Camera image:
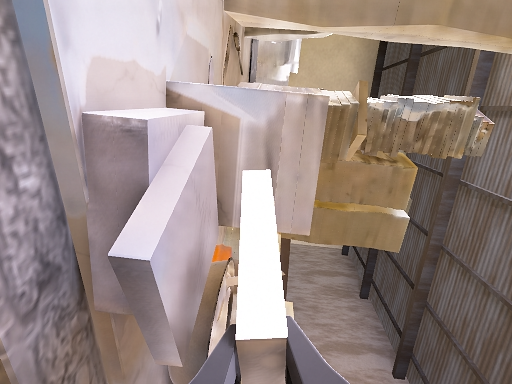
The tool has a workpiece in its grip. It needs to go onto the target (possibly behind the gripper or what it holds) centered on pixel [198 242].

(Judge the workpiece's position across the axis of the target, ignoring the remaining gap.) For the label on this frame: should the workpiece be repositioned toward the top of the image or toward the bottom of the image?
Top

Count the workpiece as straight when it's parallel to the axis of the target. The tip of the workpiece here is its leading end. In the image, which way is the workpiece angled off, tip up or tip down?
Tip down

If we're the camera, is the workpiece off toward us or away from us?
toward us
